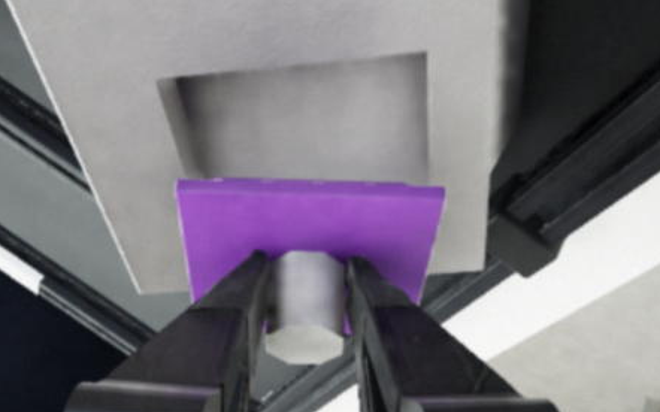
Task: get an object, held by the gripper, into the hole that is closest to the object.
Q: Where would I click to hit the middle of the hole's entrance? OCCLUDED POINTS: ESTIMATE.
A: [307, 167]
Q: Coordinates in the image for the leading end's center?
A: [307, 236]
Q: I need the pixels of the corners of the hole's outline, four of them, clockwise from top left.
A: [154, 79], [431, 50], [433, 240], [212, 257]
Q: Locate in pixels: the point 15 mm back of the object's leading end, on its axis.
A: [305, 292]
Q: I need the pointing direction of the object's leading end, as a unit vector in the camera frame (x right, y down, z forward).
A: [0.03, -0.83, 0.55]
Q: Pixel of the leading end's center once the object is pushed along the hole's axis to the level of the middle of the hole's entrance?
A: [307, 185]
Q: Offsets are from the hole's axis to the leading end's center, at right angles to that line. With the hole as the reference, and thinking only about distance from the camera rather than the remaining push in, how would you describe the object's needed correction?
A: Closer to the camera
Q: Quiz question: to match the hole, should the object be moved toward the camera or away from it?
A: Toward it
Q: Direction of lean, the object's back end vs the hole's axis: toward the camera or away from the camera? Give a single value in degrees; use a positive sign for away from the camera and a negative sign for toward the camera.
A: 5.1
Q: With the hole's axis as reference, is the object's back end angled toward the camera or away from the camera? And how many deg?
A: Away, 5.1°
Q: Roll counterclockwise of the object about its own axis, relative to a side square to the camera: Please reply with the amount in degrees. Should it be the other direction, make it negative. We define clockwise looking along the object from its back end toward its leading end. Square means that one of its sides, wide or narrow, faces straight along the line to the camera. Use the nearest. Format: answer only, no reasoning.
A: -1.0
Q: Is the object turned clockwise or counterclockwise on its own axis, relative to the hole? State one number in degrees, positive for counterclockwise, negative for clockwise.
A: -8.8
